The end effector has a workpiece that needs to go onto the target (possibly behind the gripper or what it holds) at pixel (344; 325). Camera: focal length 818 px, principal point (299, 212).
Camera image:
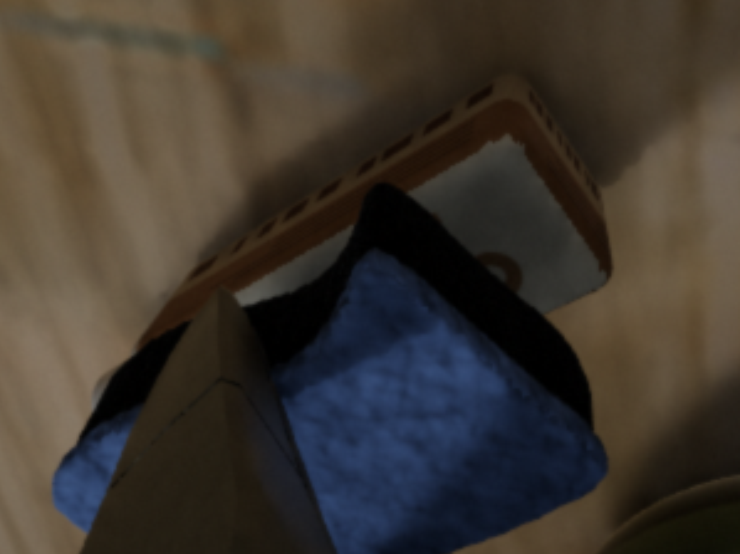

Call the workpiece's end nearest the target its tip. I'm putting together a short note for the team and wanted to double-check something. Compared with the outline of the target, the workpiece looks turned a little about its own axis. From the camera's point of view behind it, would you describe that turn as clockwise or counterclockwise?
Counterclockwise

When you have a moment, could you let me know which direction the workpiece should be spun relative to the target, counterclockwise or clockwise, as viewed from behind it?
Clockwise

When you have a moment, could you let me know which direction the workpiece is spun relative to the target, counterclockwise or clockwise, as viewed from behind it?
Counterclockwise

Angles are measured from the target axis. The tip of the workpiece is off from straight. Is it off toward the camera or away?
away

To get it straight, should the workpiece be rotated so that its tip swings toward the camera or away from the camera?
Toward the camera

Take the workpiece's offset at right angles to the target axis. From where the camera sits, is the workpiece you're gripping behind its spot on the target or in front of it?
In front

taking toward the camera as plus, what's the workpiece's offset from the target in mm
+10.0 mm

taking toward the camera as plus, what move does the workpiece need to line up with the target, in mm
-10.0 mm

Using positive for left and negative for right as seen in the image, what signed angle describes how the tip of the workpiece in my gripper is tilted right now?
6°

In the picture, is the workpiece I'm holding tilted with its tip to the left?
Yes

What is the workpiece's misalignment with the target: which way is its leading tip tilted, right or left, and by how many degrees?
Left, 6 degrees
